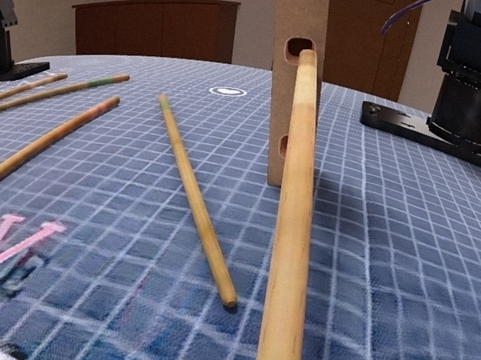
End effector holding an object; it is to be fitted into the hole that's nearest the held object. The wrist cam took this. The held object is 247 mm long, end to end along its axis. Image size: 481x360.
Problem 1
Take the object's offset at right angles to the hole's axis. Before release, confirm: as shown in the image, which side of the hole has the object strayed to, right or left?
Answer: Right

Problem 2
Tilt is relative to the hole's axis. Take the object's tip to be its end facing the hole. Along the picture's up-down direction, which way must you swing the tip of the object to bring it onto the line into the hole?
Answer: Downward

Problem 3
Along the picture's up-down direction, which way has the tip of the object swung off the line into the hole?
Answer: Upward

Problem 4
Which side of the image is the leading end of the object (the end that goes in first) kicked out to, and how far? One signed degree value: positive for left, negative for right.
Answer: -2°
